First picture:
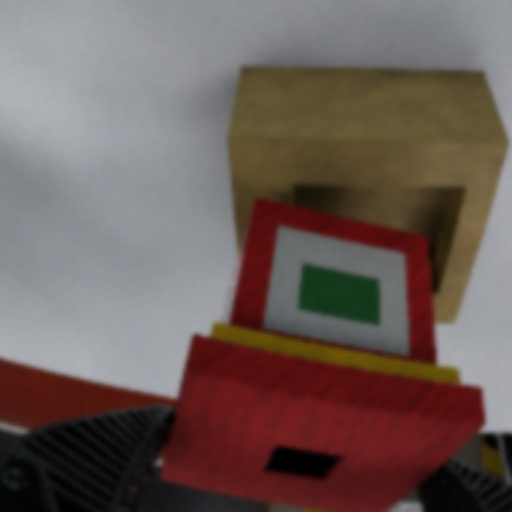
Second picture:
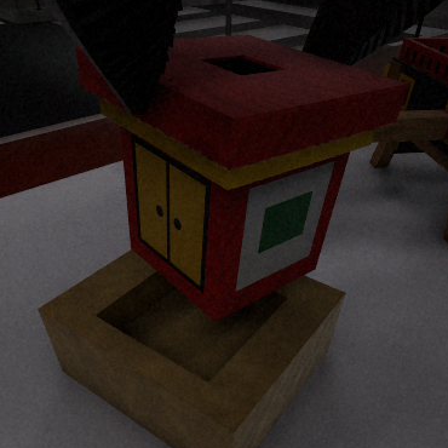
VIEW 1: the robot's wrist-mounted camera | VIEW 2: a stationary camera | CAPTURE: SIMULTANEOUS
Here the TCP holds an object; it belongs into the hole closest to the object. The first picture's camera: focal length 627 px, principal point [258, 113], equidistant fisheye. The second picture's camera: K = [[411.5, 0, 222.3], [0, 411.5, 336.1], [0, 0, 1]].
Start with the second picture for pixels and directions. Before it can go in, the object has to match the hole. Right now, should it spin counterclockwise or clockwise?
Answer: counterclockwise
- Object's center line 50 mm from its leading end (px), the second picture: [236, 129]
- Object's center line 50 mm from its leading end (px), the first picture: [307, 406]
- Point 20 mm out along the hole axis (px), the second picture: [193, 266]
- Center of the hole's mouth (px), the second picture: [194, 306]
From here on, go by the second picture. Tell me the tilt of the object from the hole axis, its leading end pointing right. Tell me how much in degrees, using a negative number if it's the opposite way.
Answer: -3
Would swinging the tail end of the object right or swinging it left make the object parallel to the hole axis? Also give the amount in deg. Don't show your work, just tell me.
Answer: Left, 3°
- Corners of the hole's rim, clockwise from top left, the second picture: [94, 315], [184, 251], [288, 297], [208, 382]
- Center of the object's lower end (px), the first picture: [319, 272]
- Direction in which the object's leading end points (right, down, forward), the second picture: [-0.08, 0.70, 0.71]
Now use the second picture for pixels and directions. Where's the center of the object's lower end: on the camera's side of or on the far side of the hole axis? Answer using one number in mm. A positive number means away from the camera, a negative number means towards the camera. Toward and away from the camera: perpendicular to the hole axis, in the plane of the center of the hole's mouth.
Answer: 13.7
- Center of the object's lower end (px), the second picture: [223, 259]
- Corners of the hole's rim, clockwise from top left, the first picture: [290, 184], [466, 186], [438, 293], [291, 291]
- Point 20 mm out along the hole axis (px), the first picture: [374, 291]
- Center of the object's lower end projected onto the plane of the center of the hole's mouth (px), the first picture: [320, 241]
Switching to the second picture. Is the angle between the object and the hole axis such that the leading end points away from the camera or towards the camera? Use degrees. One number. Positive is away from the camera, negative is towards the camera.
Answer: -1
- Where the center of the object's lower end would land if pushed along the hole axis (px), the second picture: [222, 285]
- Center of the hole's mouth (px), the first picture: [372, 245]
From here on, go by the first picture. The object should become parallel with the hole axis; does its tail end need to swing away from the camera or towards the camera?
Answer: Away
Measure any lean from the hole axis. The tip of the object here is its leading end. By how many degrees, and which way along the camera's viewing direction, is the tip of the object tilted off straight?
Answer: 2° away from the camera
